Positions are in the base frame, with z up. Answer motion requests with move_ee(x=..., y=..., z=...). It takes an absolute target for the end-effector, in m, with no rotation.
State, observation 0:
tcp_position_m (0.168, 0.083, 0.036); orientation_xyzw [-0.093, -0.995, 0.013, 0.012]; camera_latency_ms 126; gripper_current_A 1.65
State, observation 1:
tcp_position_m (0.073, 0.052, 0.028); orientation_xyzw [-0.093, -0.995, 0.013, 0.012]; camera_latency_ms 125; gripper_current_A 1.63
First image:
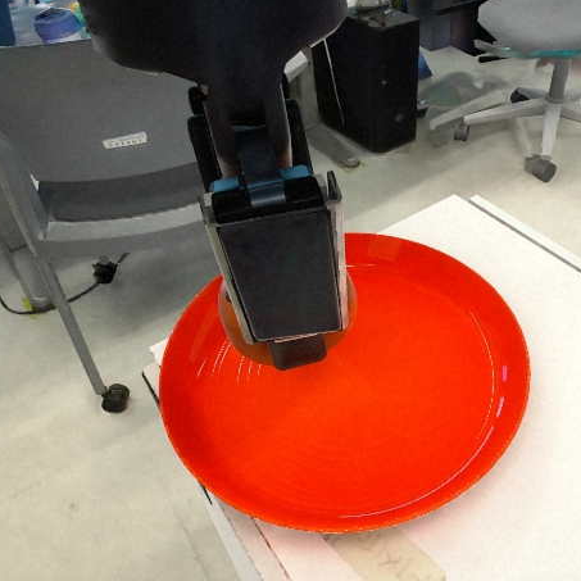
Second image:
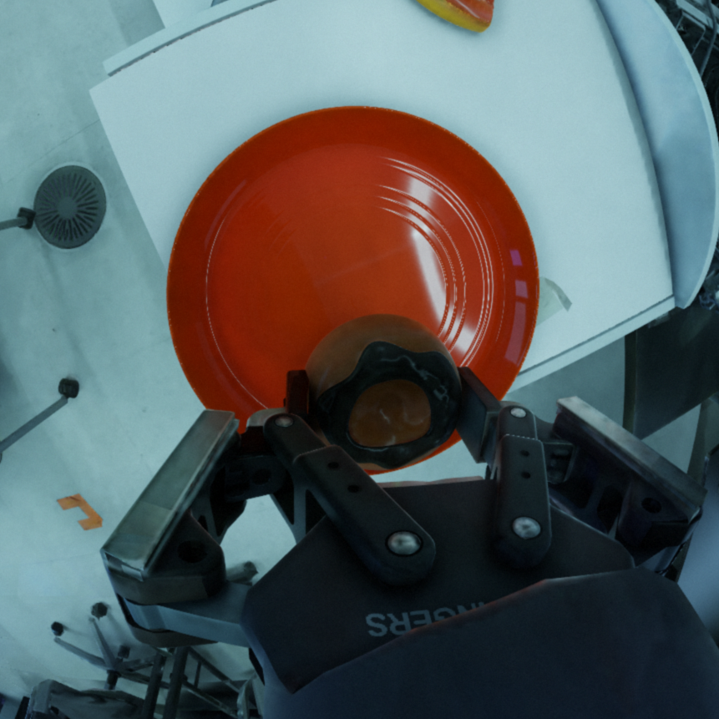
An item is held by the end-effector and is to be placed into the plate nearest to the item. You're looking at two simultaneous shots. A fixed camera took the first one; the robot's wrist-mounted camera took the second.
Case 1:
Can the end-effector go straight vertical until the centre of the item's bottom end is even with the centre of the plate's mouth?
move_ee(x=0.073, y=0.052, z=-0.004)
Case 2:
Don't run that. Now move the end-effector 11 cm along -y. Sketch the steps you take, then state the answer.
Now at (0.073, 0.052, 0.028)
Move by (0.000, -0.110, 0.000)
x: 0.073 + 0.000 = 0.073
y: 0.052 - 0.110 = -0.058
z: 0.028 + 0.000 = 0.028
So: move_ee(x=0.073, y=-0.058, z=0.028)
